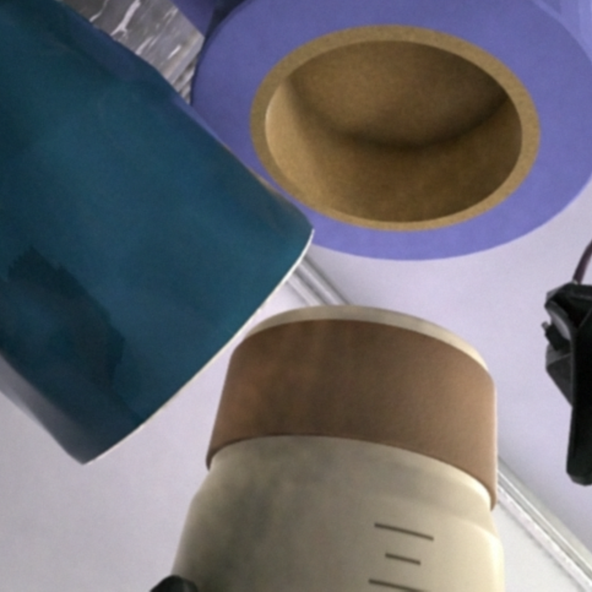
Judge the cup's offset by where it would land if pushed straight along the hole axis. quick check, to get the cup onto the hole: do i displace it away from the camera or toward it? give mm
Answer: toward the camera, 21.4 mm
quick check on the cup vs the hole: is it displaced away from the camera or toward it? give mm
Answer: away from the camera, 21.4 mm
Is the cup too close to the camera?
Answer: No.
